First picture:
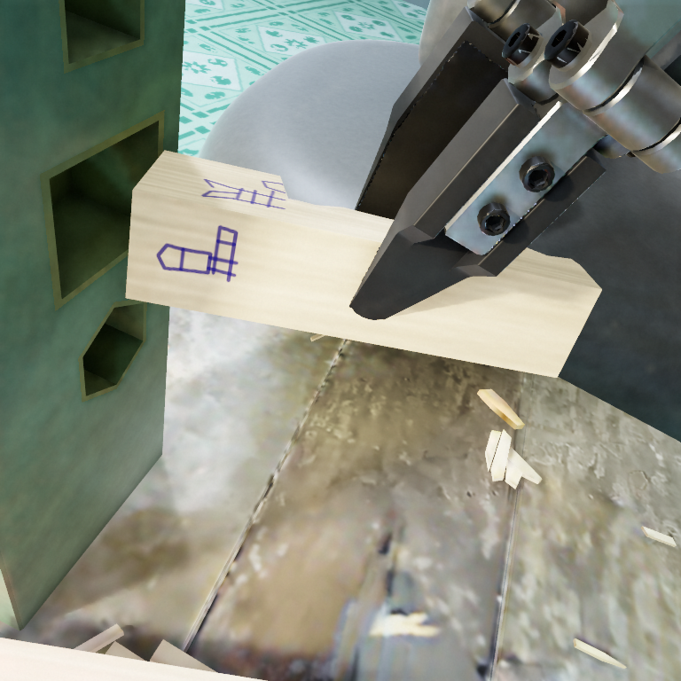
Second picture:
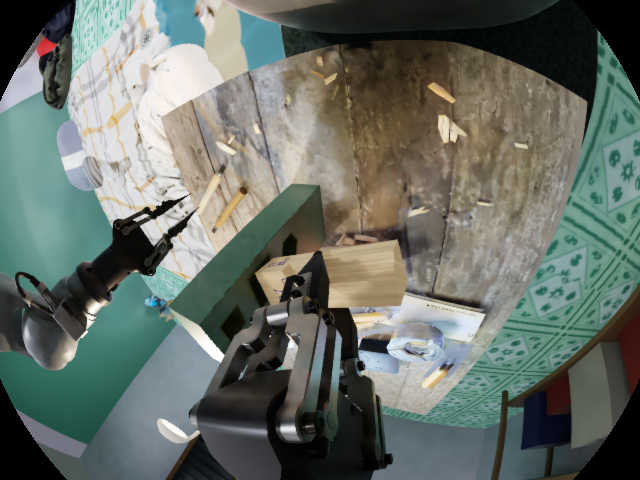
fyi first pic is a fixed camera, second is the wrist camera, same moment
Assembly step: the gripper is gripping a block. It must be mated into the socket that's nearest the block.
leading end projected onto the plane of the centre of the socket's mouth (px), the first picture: [117, 208]
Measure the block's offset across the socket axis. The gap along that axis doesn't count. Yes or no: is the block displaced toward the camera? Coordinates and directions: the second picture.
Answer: Yes
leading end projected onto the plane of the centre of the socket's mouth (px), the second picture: [264, 279]
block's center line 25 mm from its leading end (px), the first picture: [257, 243]
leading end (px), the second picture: [272, 281]
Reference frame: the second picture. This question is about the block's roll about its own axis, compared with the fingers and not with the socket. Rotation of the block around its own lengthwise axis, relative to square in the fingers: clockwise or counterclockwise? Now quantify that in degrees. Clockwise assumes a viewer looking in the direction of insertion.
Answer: 11.4° clockwise
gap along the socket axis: 7.3 mm
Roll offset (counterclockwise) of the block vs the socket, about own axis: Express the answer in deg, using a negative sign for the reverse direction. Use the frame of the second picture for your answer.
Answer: -11.7
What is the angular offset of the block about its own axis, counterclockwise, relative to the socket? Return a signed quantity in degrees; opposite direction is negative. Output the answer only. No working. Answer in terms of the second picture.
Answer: -11.7
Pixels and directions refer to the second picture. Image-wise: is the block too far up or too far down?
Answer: Too far up
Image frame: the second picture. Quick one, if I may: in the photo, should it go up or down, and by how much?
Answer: Down, 2.3 mm
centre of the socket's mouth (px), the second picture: [264, 282]
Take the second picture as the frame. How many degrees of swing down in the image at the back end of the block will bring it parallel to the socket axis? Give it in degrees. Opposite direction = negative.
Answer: 12.7
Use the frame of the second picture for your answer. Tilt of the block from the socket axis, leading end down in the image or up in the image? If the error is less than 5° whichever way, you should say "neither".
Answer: down
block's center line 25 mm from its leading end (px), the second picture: [296, 280]
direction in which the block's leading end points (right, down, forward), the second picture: [-0.83, 0.15, 0.54]
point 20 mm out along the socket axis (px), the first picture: [191, 242]
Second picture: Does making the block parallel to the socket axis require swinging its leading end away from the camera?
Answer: no
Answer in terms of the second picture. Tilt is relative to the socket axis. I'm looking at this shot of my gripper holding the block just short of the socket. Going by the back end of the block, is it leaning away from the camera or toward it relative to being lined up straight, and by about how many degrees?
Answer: Toward the camera, 16.6°
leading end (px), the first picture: [146, 220]
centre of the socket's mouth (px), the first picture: [111, 207]
